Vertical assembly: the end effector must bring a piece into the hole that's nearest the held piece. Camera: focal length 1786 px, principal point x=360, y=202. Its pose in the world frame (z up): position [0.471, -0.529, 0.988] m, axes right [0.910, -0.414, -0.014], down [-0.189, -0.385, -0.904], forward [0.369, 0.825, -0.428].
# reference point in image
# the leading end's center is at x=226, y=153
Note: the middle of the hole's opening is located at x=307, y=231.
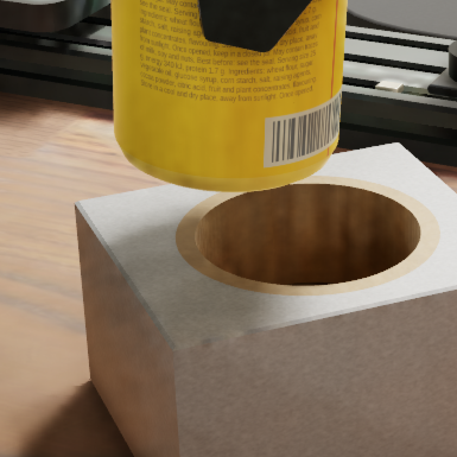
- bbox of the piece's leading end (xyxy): [122, 113, 329, 197]
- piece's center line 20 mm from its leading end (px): x=228, y=70
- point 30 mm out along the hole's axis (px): x=304, y=111
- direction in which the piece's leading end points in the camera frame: [-0.05, 0.91, 0.41]
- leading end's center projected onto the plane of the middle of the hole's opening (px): x=230, y=233
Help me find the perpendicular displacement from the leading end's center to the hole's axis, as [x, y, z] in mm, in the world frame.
[16.5, -6.9, 0.0]
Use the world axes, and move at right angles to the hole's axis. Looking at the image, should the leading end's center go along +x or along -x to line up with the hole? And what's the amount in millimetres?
+x, 16.5 mm
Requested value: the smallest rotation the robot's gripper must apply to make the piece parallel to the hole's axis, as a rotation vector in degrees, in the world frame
[-1, -4, 0]
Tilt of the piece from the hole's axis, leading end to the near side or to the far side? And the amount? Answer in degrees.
near side, 1 deg
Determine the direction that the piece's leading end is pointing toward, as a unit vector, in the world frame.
[-0.06, 0.01, -1.00]
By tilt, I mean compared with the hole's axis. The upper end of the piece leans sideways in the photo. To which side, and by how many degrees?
Right, 4°
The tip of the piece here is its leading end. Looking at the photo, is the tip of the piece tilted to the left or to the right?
To the left.
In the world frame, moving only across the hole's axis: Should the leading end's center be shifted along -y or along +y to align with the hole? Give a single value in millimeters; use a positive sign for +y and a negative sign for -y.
-6.9
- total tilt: 4 deg
